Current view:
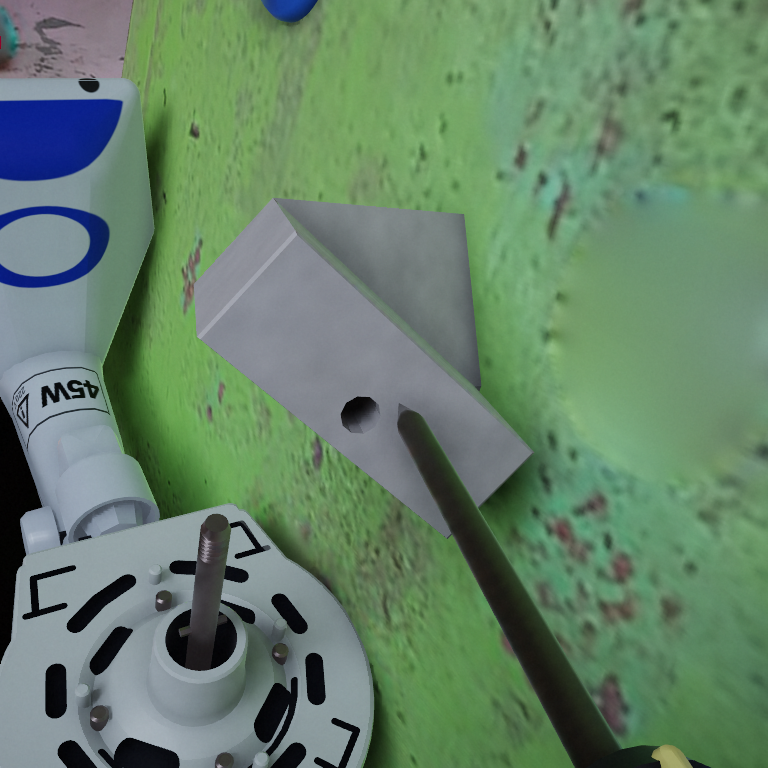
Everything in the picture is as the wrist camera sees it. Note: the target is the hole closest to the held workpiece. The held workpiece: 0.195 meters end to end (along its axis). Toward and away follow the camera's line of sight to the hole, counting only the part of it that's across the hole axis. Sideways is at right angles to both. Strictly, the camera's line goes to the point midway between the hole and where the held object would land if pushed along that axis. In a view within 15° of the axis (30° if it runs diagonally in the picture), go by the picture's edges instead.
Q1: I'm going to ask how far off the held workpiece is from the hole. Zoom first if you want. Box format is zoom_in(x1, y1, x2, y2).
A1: zoom_in(280, 320, 480, 520)
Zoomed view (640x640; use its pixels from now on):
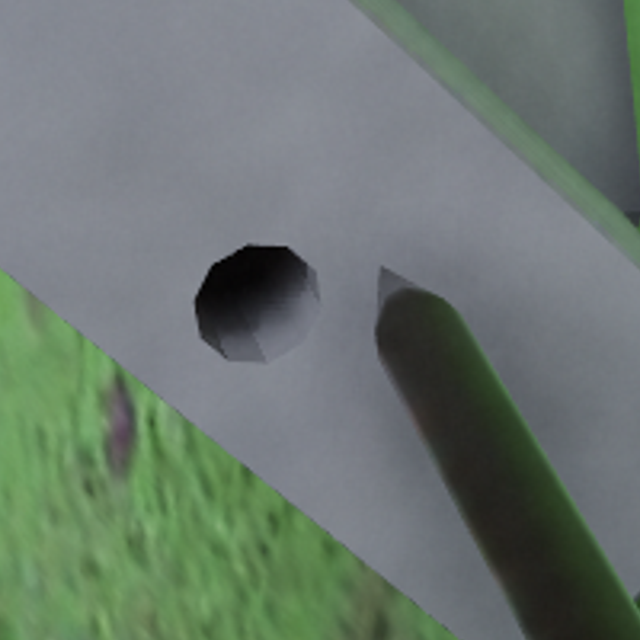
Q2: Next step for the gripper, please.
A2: Swing the held workpiece's rear end 5 deg nearer to the camera, pivoting on its leading end. Shift the held workpiece 8 mm to the left. Then push it straight in.
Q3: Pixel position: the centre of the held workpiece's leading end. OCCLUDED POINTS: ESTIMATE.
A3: x=379, y=265
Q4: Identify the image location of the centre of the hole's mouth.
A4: x=258, y=304
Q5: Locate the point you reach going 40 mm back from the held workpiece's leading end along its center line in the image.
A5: x=570, y=605
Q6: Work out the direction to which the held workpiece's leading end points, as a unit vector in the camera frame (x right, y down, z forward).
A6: [-0.24, -0.44, 0.87]
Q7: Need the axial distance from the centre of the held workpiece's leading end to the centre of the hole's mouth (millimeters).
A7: 5 mm
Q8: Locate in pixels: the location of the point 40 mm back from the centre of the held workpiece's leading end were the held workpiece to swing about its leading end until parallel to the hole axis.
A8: x=559, y=545
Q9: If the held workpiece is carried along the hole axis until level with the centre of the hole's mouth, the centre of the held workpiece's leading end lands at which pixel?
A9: x=363, y=240
